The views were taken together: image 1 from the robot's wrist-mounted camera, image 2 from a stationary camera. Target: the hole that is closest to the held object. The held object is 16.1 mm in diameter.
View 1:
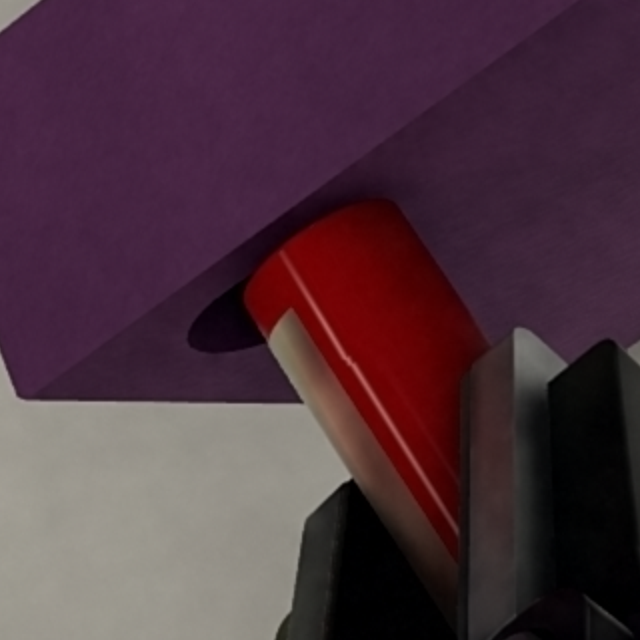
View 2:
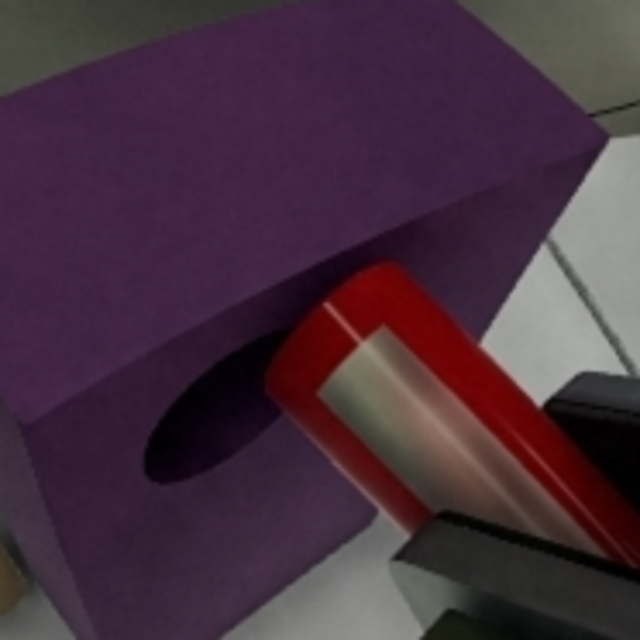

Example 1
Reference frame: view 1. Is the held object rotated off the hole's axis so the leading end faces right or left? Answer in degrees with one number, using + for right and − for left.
-7
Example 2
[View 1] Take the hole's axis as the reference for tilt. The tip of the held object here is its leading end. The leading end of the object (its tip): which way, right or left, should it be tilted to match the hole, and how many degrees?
Right, 7°
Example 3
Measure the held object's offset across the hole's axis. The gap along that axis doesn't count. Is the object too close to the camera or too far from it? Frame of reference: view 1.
Too close
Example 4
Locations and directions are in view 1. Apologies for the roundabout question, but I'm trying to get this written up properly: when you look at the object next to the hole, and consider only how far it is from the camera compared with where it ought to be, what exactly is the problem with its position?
It's too close to the camera
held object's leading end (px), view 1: [320, 252]
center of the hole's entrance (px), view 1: [290, 296]
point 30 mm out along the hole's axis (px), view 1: [426, 586]
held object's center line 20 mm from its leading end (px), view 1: [440, 436]
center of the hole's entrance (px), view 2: [235, 408]
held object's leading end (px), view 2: [330, 327]
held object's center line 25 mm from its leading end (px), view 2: [528, 529]
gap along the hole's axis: 1 mm
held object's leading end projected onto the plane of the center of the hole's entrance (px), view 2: [321, 317]
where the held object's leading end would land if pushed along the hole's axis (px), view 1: [314, 240]
